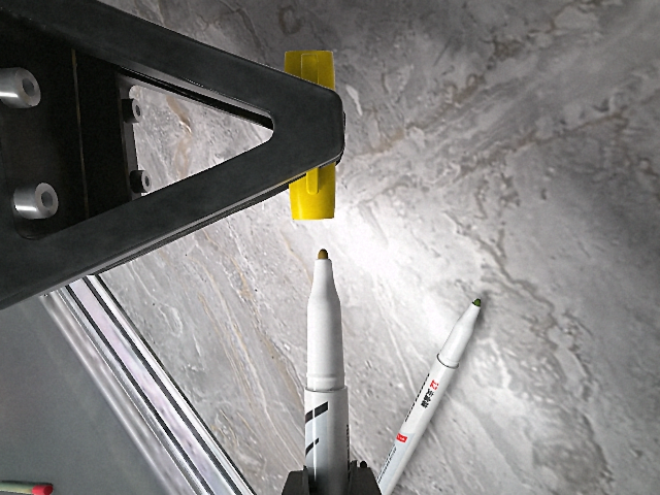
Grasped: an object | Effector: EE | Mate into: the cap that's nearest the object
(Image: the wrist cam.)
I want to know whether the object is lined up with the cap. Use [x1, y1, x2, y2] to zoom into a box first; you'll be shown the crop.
[210, 160, 400, 350]
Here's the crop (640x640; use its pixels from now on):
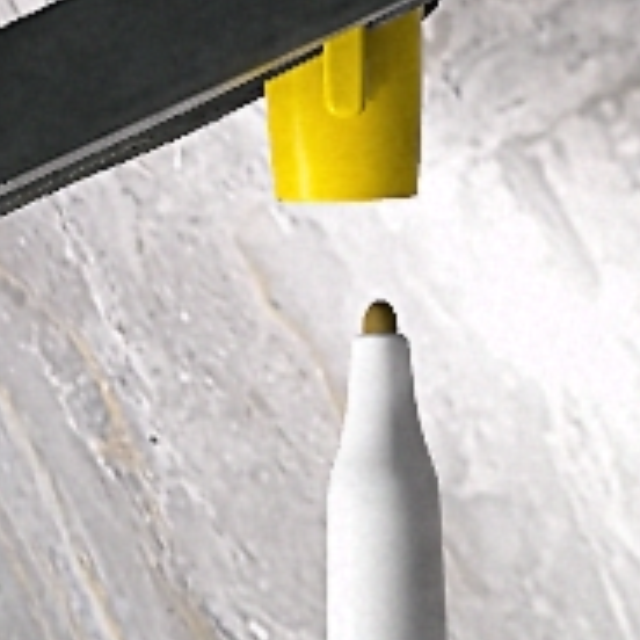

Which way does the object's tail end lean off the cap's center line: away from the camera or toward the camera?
Toward

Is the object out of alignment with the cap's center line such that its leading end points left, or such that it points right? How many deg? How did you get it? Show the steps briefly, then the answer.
Leading end at x=379, y=299
20 mm back along its center line: x=386, y=582
If it were straight, that would be at x=386, y=566
The difference has a component of 1.1 px left
At about 13.92 px/mm, that's 1.1 / 13.92 = 0.1 mm
Its tail end leans asin(0.1 / 20) = 0° that way
Answer: 0°

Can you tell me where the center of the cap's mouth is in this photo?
x=347, y=197

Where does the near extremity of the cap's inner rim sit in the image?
x=346, y=201

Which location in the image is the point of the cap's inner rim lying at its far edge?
x=347, y=193

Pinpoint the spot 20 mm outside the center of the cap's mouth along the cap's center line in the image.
x=354, y=453

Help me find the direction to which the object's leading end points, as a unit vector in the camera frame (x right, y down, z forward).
[-0.03, -0.99, 0.14]

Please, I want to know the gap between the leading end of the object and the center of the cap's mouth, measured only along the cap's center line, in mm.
6.9

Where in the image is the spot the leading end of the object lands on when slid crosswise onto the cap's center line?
x=349, y=287
